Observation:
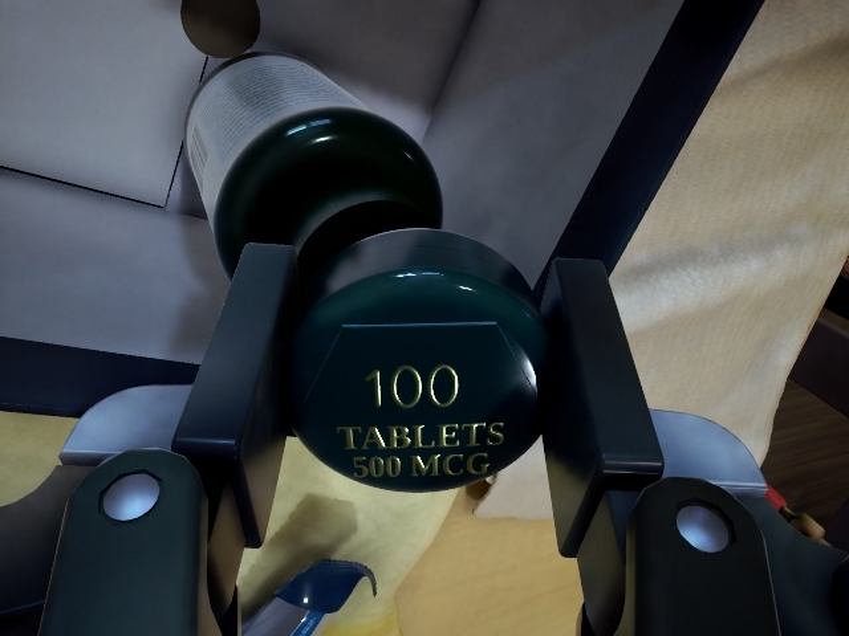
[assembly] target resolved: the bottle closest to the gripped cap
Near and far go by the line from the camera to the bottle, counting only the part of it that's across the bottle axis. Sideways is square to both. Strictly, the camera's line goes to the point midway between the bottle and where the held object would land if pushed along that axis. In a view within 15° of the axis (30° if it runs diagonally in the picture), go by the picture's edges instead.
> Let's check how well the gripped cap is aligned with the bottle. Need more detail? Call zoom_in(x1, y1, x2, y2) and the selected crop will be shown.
zoom_in(180, 140, 650, 610)
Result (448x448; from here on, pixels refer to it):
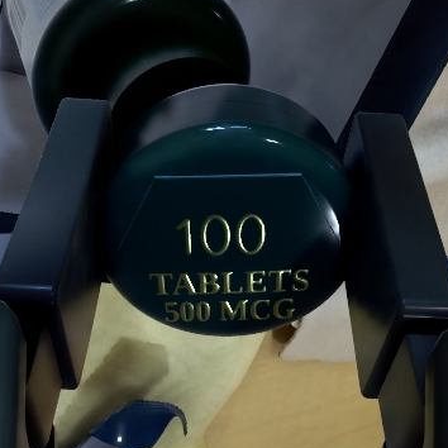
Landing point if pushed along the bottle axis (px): (186, 134)
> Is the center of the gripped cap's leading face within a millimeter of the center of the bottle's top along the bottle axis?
No
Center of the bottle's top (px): (184, 132)
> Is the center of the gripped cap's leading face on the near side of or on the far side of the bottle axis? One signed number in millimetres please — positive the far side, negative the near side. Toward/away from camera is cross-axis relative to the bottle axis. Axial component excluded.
0.6
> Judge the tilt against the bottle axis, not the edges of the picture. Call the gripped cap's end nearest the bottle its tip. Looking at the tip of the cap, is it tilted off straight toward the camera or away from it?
Away
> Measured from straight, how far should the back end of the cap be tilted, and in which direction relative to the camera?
10.5°, away from the camera
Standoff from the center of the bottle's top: 21.1 mm
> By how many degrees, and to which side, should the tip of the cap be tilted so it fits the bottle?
18.2° to the left
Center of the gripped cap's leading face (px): (226, 189)
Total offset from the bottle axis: 0.6 mm
